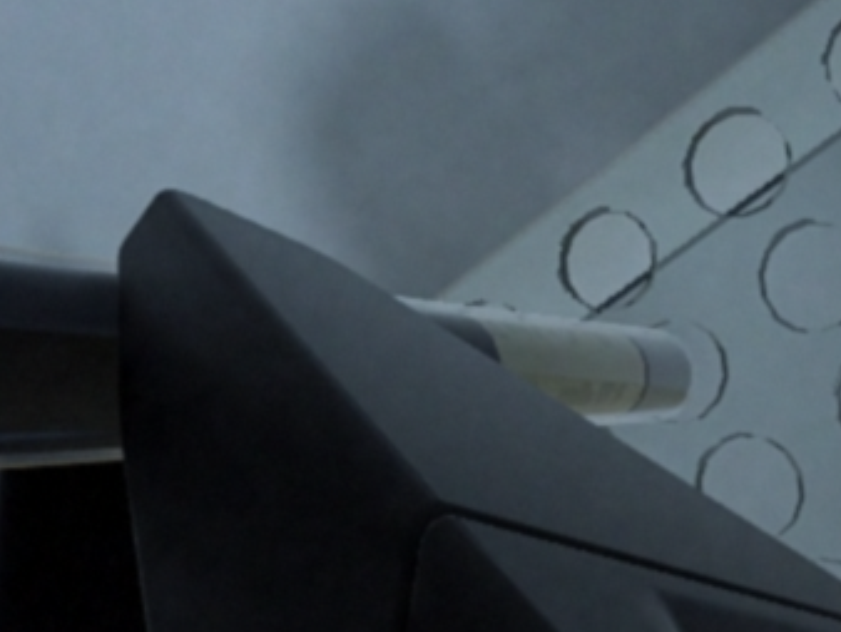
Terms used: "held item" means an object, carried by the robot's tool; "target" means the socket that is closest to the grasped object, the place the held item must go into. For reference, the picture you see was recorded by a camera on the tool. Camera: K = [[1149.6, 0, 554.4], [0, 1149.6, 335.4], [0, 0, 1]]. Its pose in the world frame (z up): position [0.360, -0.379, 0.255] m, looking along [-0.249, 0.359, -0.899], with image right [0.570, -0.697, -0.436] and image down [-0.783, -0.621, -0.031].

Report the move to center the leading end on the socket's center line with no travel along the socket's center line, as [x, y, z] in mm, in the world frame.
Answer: [-0.7, 1.5, 0.0]

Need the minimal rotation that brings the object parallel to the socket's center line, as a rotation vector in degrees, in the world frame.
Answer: [0, 0, 0]

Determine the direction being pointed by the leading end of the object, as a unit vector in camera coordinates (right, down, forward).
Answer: [0.44, 0.04, 0.90]

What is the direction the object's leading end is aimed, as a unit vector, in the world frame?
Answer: [-0.01, -0.01, -1.00]

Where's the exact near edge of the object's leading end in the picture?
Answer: [697, 375]

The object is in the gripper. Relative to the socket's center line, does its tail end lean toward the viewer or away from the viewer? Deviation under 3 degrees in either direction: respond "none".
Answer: none

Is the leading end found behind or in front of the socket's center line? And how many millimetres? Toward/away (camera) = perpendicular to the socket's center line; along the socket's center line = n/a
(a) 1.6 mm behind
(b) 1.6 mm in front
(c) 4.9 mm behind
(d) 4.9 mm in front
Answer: b

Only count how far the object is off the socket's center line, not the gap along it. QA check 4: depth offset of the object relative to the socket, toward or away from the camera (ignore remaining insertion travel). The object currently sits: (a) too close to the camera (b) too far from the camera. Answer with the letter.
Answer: a

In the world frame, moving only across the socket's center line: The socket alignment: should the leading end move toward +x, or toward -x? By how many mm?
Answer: -x, 0.7 mm

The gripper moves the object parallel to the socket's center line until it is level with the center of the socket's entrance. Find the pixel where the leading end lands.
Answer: [687, 375]

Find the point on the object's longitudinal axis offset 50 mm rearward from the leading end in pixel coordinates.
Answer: [378, 367]

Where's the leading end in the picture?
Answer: [653, 375]

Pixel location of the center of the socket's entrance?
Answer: [673, 371]

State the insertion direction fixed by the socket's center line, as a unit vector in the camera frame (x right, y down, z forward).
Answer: [0.44, 0.03, 0.90]

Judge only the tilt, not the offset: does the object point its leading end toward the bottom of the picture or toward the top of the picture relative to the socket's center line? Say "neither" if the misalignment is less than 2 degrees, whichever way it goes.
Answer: neither

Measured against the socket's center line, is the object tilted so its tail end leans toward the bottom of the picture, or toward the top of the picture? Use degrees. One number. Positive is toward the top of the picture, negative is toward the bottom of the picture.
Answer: 1

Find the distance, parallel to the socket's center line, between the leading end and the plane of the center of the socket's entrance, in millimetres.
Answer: 10.6 mm
